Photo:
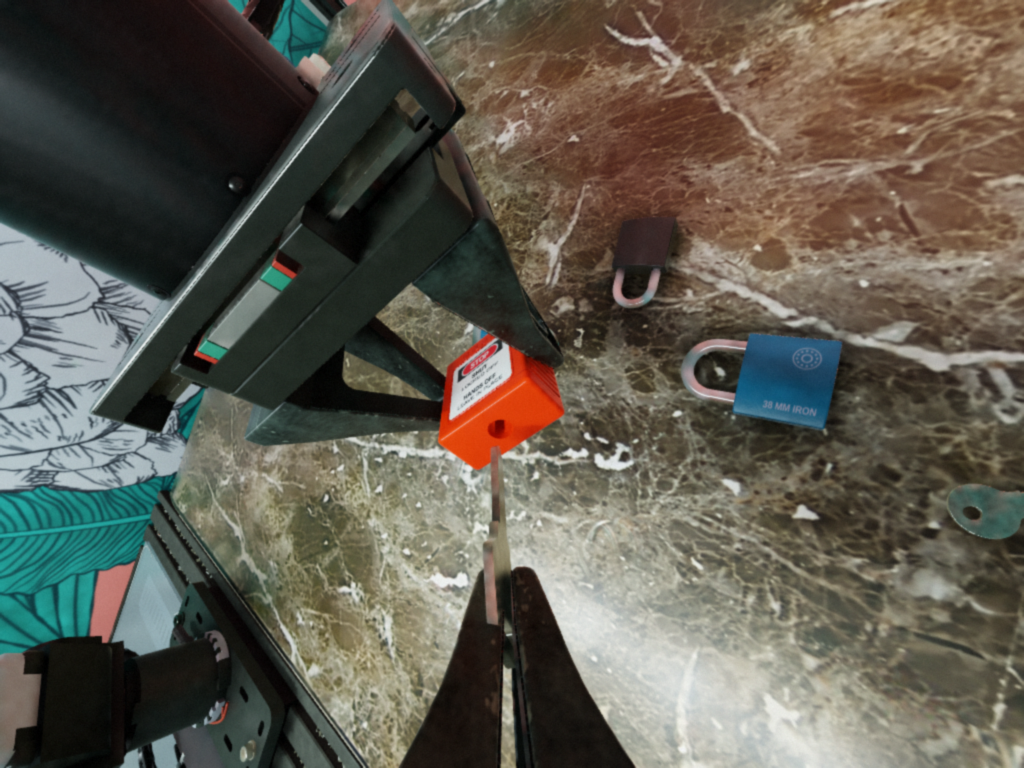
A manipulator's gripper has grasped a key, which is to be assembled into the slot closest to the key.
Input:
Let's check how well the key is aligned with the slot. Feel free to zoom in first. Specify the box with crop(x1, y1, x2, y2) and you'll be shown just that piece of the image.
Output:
crop(430, 400, 570, 540)
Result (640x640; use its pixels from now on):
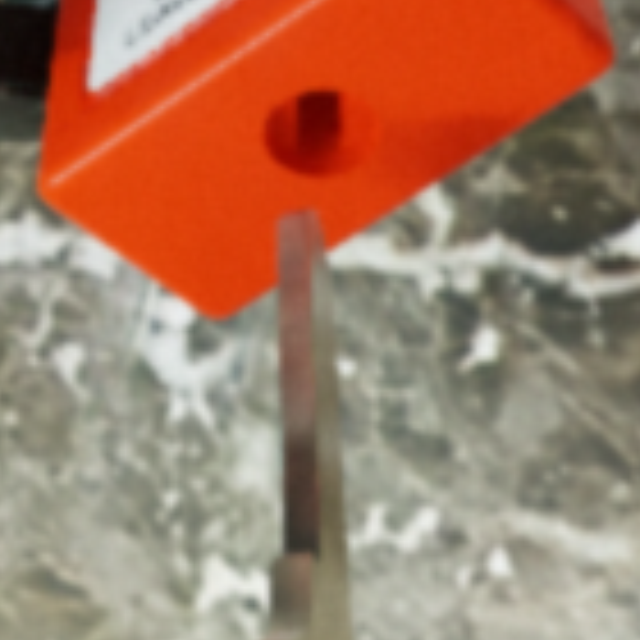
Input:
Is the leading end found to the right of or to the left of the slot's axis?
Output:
Left
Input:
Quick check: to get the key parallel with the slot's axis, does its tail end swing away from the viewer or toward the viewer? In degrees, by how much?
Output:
0°
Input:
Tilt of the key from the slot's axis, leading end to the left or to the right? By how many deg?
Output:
0°
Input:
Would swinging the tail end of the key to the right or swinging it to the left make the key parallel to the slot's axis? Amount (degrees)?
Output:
0°
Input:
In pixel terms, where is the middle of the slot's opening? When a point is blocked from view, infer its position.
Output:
(322, 133)
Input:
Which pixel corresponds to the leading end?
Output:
(304, 222)
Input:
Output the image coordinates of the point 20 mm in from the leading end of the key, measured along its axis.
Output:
(312, 471)
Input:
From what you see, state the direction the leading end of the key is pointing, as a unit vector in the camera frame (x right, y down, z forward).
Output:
[-0.06, -0.59, 0.81]
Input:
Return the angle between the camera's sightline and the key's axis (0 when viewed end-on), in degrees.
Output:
45°
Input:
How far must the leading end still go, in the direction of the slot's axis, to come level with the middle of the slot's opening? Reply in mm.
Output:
9 mm
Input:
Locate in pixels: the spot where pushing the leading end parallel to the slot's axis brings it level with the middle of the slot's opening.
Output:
(299, 134)
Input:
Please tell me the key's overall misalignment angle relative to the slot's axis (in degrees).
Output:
0°
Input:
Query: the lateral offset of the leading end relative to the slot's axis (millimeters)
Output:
2 mm
